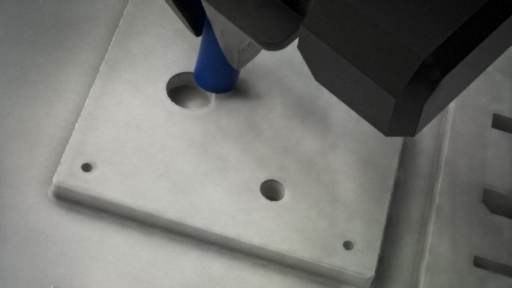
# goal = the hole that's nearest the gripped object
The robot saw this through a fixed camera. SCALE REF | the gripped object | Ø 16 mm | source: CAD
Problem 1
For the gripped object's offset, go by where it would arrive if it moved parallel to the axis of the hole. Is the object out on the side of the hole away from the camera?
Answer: Yes

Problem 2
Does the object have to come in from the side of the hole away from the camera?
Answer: Yes

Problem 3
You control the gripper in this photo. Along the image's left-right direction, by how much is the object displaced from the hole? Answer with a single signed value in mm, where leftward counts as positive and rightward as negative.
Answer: -8 mm

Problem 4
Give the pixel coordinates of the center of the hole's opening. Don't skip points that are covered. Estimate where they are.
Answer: [190, 90]

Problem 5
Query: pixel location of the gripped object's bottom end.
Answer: [215, 77]

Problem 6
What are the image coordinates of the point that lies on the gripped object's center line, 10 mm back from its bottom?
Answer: [220, 58]

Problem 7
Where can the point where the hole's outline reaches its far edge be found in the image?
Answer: [194, 72]

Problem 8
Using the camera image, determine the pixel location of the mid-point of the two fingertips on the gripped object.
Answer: [219, 43]

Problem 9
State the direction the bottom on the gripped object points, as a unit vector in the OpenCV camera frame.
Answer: [-0.19, 0.62, 0.76]

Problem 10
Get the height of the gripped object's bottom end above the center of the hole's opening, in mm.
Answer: 0

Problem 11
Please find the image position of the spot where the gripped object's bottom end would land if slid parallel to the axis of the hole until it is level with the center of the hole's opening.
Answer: [215, 78]

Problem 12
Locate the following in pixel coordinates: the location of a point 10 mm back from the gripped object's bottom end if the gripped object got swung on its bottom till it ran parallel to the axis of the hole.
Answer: [219, 59]

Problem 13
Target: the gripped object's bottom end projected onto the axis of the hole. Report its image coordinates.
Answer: [190, 89]
